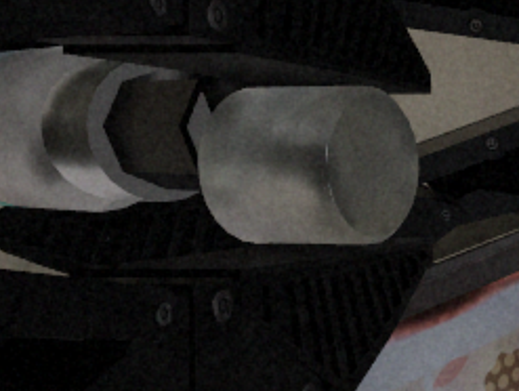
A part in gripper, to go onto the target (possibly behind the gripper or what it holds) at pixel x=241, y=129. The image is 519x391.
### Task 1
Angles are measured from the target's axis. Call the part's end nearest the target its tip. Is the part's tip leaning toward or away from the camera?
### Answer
It's leaning toward the camera.
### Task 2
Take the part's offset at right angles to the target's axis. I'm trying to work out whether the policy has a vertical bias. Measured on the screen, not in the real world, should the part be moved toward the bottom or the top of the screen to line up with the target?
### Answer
Top
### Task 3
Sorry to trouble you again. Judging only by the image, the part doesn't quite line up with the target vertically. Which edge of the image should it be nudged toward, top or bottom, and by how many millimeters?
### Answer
Top, 7.1 mm
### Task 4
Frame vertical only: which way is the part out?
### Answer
Toward the bottom
